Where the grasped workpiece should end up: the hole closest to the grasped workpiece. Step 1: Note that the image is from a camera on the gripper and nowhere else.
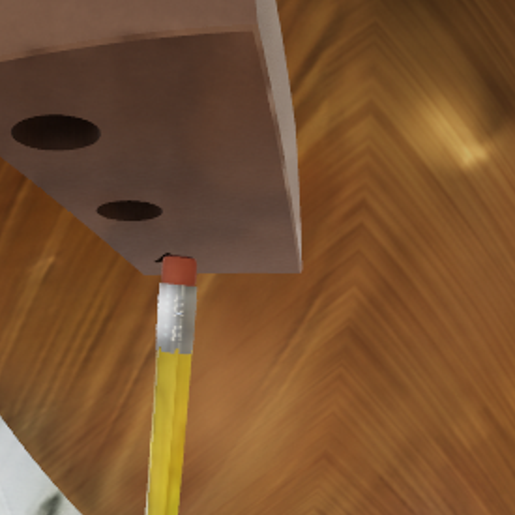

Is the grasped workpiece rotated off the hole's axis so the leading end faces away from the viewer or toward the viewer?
Toward

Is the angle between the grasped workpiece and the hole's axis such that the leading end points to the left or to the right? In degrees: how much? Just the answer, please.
3° right

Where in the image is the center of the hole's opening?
(129, 211)

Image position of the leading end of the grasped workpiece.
(180, 255)

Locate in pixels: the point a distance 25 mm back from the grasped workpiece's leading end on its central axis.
(171, 380)

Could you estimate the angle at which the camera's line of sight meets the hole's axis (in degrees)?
73

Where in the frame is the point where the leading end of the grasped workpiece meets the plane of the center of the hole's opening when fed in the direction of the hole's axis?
(179, 211)
